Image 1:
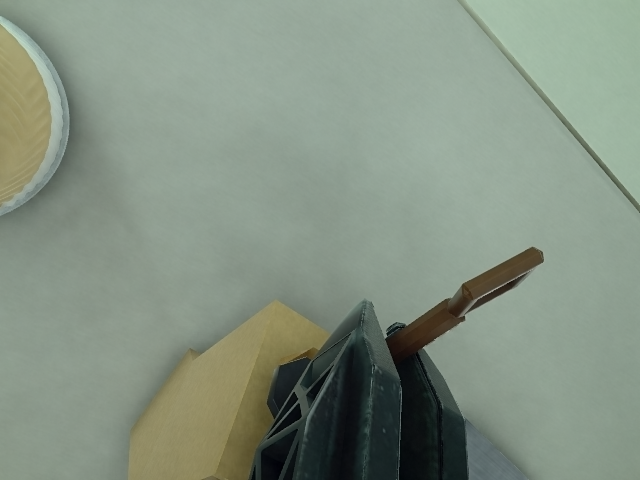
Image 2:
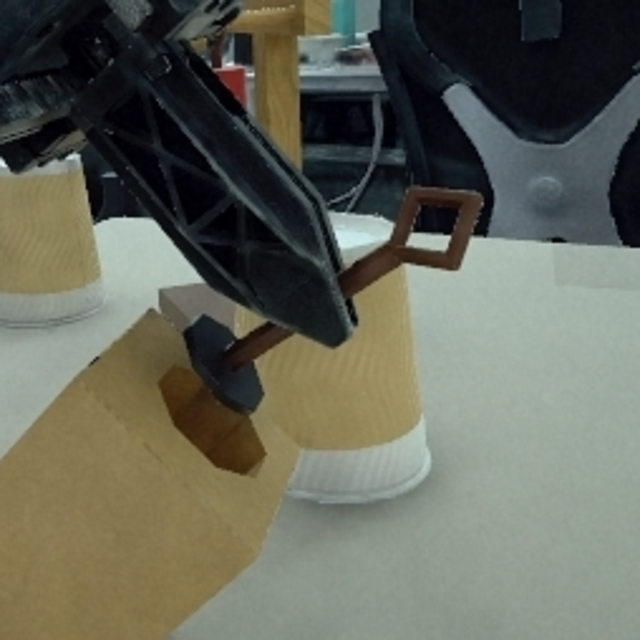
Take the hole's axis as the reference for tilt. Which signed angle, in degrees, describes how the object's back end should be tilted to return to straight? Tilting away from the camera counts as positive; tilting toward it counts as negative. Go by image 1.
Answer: -8.1°
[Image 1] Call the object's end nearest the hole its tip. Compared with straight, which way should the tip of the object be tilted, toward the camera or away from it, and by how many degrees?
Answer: Away from the camera, 8.1°
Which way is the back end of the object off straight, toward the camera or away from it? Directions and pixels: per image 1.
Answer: Away from the camera, by 8.1°.
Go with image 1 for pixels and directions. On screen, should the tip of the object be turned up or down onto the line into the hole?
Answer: up
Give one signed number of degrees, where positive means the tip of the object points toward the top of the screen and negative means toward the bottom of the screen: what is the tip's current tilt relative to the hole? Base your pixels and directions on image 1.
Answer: -6.9
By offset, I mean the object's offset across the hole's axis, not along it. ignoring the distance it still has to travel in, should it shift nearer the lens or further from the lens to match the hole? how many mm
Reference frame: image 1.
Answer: further from the lens, 9 mm
